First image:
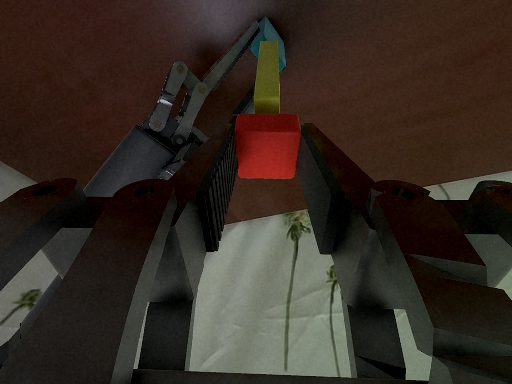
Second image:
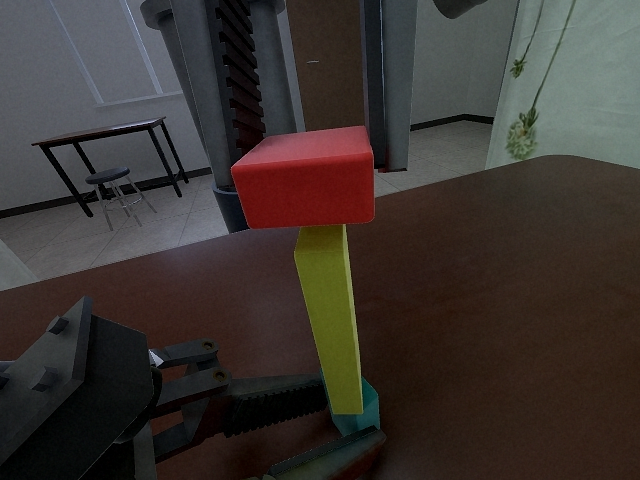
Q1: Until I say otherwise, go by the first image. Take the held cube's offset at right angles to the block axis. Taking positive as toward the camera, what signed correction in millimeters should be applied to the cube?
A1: +3.4 mm
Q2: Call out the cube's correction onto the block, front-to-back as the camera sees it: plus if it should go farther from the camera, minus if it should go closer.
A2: -3.4 mm
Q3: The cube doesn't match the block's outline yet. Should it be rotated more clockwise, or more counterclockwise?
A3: It should be rotated more counterclockwise.
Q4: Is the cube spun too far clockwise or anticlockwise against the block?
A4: clockwise
